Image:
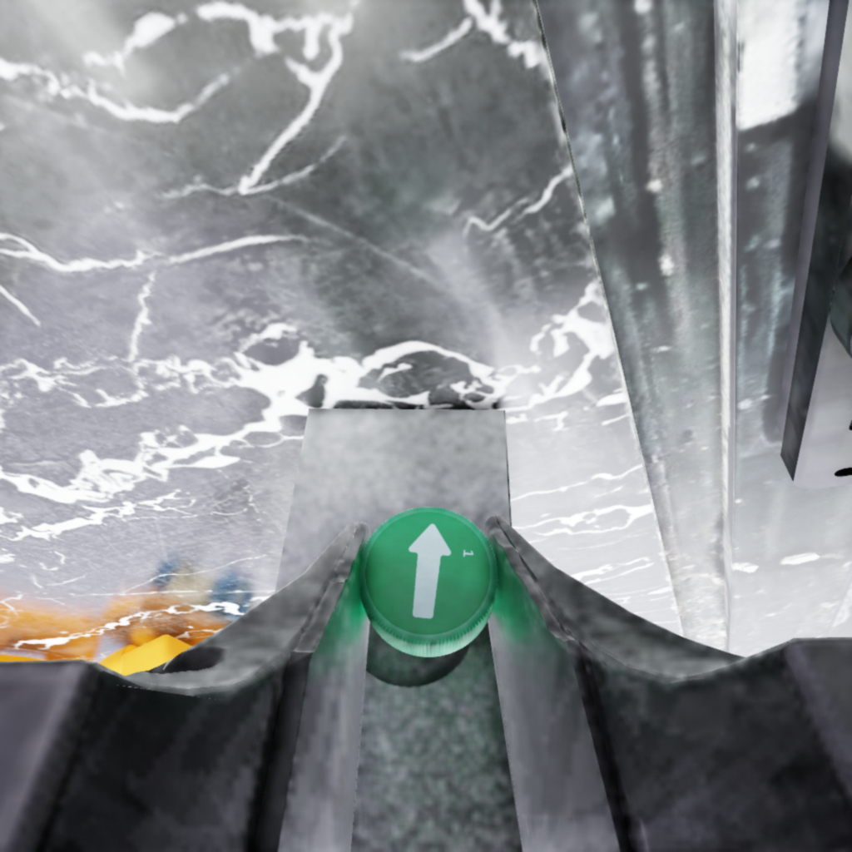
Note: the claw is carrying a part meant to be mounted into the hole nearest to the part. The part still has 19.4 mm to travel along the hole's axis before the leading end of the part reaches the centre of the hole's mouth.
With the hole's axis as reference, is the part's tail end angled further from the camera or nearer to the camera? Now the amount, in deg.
5° nearer

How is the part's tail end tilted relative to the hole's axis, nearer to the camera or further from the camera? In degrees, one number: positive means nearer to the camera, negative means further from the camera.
5

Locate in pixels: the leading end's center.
(428, 587)

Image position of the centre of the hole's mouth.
(410, 618)

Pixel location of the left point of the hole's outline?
(345, 626)

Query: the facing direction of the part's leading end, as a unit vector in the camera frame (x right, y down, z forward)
[0.02, 0.51, 0.86]

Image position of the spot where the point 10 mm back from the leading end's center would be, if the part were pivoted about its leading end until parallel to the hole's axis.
(427, 569)

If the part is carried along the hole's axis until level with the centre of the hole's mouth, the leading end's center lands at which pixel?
(430, 616)
